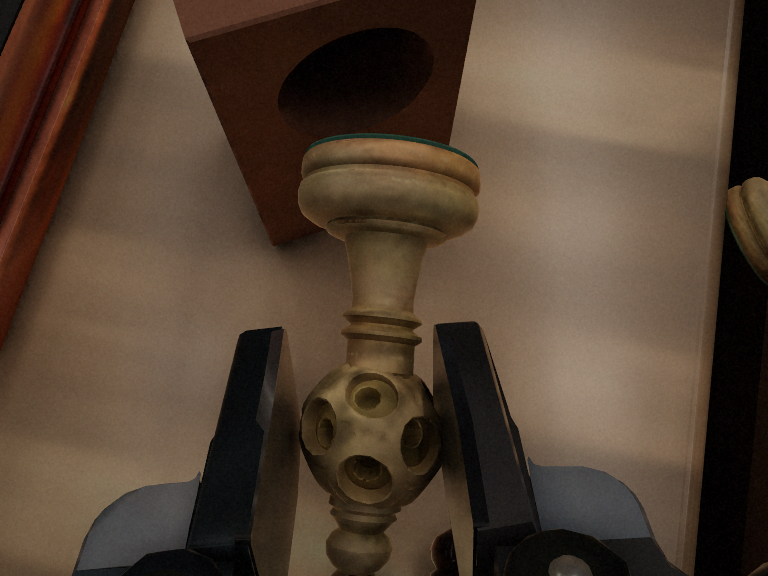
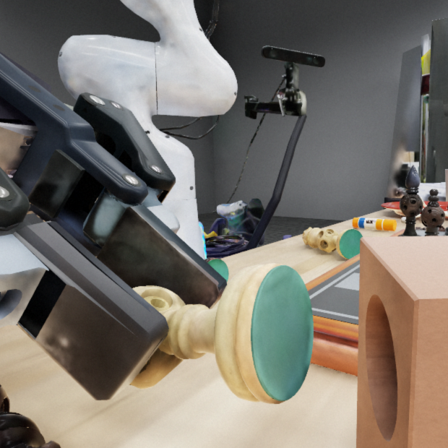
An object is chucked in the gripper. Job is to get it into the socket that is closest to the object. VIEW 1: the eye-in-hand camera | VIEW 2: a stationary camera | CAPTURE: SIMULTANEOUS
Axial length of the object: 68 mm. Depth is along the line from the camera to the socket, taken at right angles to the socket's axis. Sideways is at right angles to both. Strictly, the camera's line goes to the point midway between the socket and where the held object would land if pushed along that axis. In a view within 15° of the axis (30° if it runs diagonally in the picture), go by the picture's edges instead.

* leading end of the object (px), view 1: (391, 162)
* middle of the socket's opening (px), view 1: (356, 87)
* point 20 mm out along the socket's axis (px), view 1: (394, 186)
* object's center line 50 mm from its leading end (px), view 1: (364, 491)
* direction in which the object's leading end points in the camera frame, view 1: [0.08, -0.99, 0.12]
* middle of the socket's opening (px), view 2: (378, 362)
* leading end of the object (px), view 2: (289, 329)
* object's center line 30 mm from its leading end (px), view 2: (181, 330)
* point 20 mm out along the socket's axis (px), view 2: (288, 365)
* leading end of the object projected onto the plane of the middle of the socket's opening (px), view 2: (378, 326)
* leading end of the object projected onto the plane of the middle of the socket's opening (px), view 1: (352, 60)
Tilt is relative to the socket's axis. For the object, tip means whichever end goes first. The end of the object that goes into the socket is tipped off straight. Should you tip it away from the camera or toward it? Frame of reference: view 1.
away
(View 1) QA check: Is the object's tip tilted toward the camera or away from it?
The tip is tilted 7° toward the camera.
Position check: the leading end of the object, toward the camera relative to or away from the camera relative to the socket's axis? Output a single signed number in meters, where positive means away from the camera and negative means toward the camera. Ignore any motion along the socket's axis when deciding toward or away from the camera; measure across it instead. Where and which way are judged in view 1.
-0.008
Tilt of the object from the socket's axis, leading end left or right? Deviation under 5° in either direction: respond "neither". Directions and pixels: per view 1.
right
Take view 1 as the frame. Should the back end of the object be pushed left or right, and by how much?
Right, 25°
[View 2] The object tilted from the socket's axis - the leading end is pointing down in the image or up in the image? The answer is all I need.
down
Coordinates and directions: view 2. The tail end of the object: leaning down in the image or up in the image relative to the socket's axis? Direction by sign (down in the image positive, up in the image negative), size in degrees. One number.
-3
